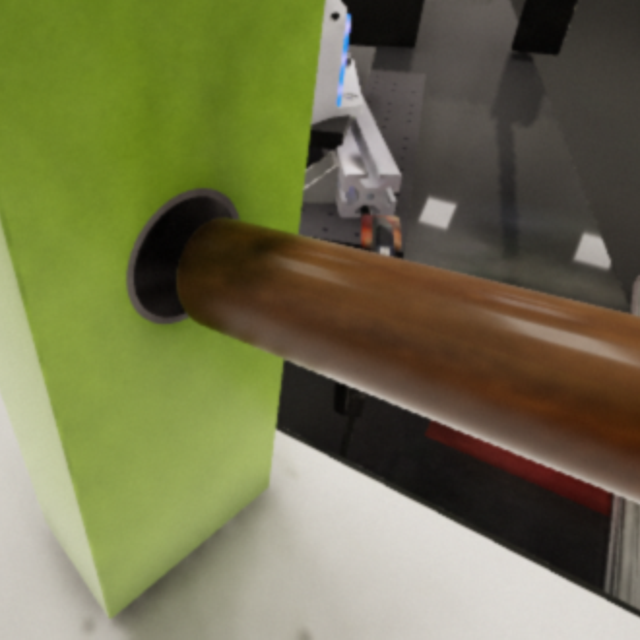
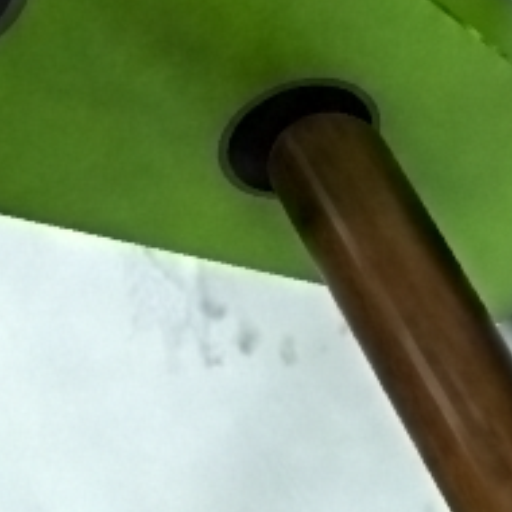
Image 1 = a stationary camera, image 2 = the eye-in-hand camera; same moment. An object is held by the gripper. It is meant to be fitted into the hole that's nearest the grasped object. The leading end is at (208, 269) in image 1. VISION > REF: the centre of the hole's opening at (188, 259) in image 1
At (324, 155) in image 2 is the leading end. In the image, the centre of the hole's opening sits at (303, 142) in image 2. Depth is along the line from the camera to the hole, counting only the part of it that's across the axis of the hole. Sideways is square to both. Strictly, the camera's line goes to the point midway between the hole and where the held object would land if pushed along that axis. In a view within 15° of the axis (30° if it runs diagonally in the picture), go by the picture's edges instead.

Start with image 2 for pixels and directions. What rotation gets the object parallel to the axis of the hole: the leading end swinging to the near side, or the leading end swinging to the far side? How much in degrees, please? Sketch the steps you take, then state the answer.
If it were straight, the object would be seen about 55° from end-on
It's seen about 42° from end-on
Its rear end leans 55 - 42 = 13° to the near side, so its leading end points to the far side
Answer: near side, 13°
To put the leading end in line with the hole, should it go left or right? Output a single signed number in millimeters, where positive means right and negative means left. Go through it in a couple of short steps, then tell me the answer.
Leading end at (324, 155), hole at (303, 142)
Gap along the axis ≈ 3.3 mm
Pushed straight in, it lands at (313, 137)
Its miss has a component of 11.5 px right
Scale that way ≈ 7.39 px/mm
Offset = 11.5 / 7.39 = 1.6 mm
Answer: -1.6
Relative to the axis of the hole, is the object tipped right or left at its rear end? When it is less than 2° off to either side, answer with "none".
none
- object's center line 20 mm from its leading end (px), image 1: (315, 305)
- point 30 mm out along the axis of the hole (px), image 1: (341, 366)
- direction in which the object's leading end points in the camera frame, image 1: [-0.72, -0.25, 0.64]
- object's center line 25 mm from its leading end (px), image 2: (399, 284)
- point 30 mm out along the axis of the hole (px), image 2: (410, 321)
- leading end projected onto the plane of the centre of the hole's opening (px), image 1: (195, 260)
